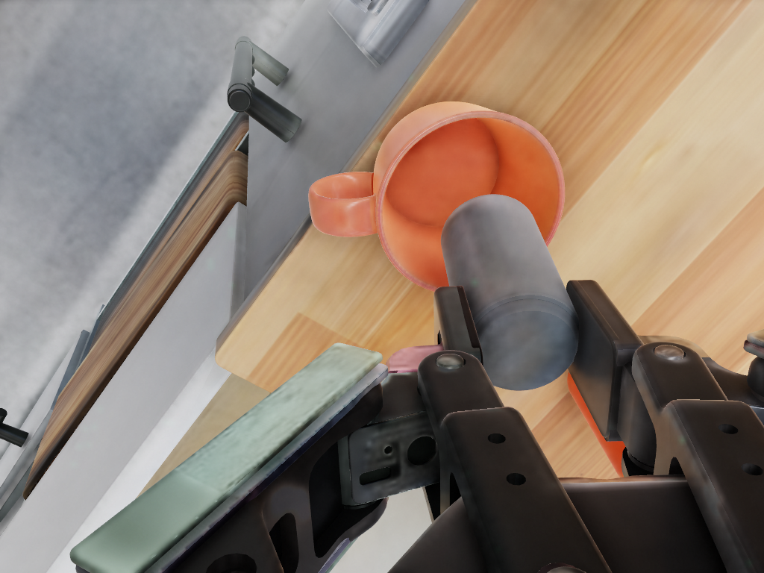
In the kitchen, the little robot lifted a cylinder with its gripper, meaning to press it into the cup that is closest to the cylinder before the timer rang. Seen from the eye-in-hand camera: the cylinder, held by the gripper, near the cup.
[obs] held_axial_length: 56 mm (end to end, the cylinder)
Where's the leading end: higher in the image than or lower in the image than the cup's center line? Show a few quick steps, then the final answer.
Leading end at [488, 237], cup at [472, 209]
Gap along the axis ≈ 7.4 mm
Pushed straight in, it lands at [481, 227]
Its miss has a component of 19.0 px down in the image
Scale that way ≈ 3.12 px/mm
Offset = 19.0 / 3.12 = 6.1 mm
So: Lower
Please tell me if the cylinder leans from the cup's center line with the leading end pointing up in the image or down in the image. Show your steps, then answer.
Leading end at [488, 237]
50 mm back along its center line: [521, 339]
If it were straight, that would be at [554, 321]
The difference has a component of 16.5 px down in the image
At about 3.74 px/mm, that's 16.5 / 3.74 = 4.4 mm
Its rear end leans asin(4.4 / 50) = 5° that way, so its leading end points up in the image
So: Up
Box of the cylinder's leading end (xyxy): [440, 193, 536, 278]
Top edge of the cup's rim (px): [478, 117]
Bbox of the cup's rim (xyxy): [383, 119, 559, 290]
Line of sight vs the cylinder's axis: 30 deg
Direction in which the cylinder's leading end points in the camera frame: [-0.02, -0.53, 0.84]
